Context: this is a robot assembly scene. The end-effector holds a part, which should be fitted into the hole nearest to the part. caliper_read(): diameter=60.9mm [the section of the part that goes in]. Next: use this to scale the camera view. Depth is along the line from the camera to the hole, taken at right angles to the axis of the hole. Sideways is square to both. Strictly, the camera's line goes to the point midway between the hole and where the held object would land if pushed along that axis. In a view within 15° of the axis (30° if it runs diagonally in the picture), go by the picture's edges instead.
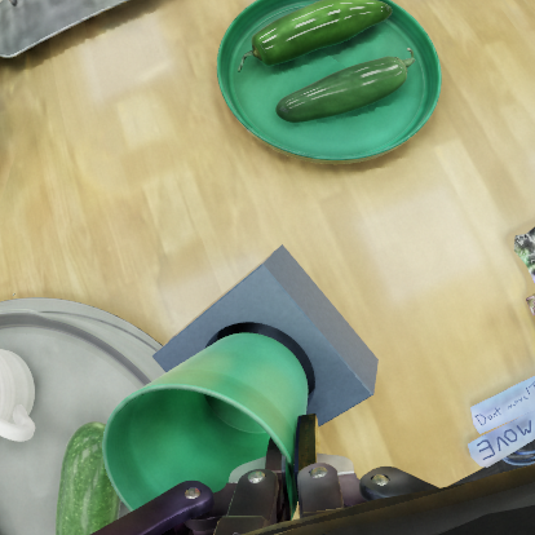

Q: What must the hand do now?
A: Tilt the part's rear end 7 degrees away from the camera, pivoting on its leading end. Then slide it straight in.

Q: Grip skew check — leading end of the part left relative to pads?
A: no

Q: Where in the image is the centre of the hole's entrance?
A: (256, 377)

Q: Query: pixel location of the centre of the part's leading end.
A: (252, 385)

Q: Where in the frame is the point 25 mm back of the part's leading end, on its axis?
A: (238, 407)

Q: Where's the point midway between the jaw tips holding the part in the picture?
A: (294, 440)

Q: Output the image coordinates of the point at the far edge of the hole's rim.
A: (232, 415)

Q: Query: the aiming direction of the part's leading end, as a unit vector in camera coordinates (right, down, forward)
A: [0.17, -0.20, 0.96]

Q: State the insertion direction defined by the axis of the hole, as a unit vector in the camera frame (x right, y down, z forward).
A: [0.23, -0.31, 0.92]

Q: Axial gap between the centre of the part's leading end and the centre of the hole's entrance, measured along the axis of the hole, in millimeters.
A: 7.8 mm

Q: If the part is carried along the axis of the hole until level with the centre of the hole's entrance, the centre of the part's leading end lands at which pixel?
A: (256, 377)
